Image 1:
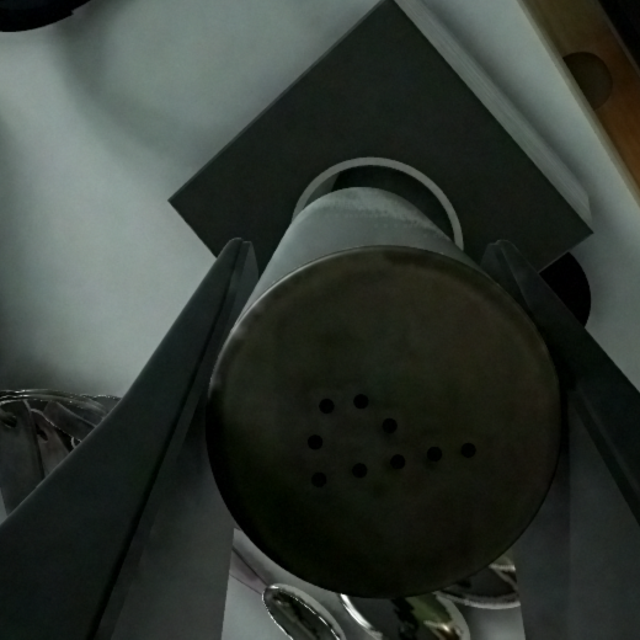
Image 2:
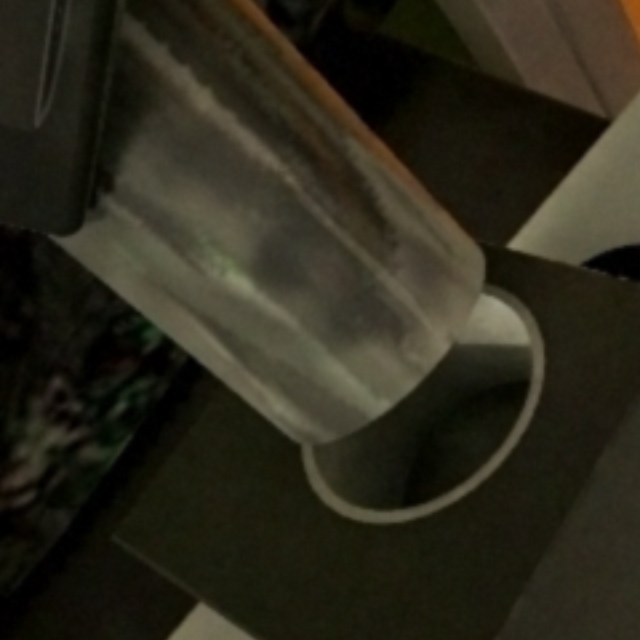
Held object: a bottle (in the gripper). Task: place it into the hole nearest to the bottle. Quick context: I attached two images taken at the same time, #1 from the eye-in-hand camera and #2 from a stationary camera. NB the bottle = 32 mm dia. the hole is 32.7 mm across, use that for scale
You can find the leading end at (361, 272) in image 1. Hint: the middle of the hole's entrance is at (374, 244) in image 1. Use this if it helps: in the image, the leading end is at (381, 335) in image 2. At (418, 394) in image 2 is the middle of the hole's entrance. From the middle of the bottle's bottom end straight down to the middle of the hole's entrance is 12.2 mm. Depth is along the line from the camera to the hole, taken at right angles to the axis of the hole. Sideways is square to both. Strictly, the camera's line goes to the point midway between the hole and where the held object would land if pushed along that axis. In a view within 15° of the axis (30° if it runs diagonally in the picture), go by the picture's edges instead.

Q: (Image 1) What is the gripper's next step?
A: Tilt the bottle's back end 15 degrees to the left and 9 degrees toward the bottom of the picture, pivoting on its leading end. Move the bottle 1.8 mm toward the top of the picture. Then guide it straight in.
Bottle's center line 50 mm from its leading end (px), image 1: (371, 341)
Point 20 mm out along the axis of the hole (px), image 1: (349, 276)
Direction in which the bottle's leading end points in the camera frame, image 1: [-0.01, -0.04, 1.00]
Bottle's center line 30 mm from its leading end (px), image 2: (197, 160)
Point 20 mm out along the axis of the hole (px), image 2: (333, 307)
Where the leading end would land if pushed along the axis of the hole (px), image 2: (430, 387)
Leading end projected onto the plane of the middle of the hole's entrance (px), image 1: (375, 253)
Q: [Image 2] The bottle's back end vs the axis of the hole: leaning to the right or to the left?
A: Left
